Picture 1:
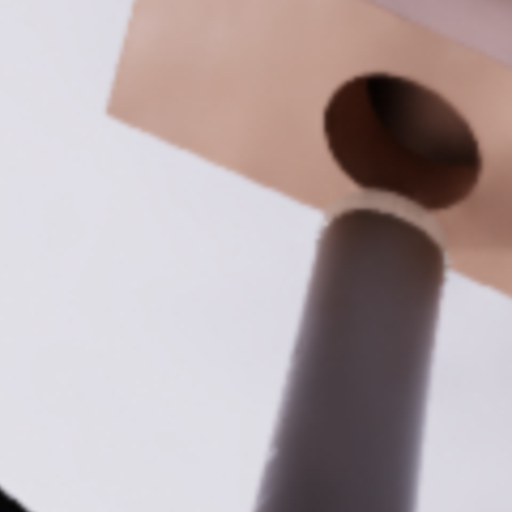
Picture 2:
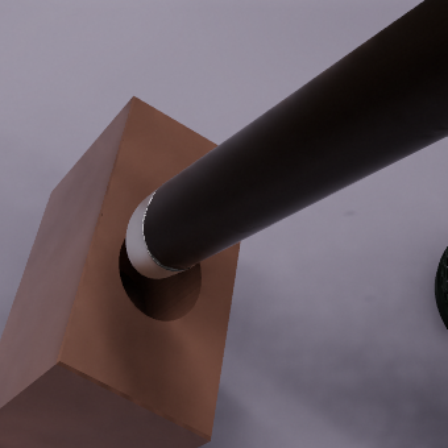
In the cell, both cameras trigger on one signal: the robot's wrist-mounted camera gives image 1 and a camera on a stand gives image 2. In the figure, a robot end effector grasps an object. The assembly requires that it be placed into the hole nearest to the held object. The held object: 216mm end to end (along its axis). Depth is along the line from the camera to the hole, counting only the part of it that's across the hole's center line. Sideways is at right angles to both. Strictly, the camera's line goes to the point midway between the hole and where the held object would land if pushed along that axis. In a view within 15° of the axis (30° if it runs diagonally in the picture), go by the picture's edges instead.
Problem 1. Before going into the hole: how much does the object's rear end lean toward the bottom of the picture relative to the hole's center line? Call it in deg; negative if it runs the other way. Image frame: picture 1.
4.8
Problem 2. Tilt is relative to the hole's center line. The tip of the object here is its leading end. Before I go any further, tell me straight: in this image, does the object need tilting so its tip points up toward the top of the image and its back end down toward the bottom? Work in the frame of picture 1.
No
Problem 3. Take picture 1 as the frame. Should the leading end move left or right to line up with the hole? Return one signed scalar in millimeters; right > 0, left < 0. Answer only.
-0.5
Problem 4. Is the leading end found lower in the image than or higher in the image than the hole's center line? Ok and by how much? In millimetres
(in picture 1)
lower, 9.4 mm
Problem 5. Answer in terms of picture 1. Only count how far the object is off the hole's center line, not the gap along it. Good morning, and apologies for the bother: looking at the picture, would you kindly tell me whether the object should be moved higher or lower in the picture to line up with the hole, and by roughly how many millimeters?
Higher, by 9.4 mm
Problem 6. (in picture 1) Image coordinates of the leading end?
(387, 229)
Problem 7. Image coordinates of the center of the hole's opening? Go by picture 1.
(402, 143)
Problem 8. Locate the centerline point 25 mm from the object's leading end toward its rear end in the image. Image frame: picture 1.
(372, 309)
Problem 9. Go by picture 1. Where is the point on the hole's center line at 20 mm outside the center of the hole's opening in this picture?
(362, 187)
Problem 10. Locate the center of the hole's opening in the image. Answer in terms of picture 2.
(161, 269)
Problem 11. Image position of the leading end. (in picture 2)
(154, 239)
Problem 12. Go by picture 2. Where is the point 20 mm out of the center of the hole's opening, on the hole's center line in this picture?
(218, 223)
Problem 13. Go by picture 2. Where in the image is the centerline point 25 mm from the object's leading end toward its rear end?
(227, 194)
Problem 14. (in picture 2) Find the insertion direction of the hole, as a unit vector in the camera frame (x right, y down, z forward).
[-0.42, 0.45, 0.79]
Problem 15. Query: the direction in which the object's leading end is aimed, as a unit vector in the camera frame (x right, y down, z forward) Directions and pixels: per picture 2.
[-0.36, 0.28, 0.89]
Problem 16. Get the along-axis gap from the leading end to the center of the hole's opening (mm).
11.8 mm
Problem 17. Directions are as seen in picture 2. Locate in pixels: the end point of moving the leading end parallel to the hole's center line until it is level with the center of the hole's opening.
(123, 266)
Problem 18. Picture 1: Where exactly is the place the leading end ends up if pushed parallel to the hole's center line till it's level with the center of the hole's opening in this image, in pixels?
(409, 202)
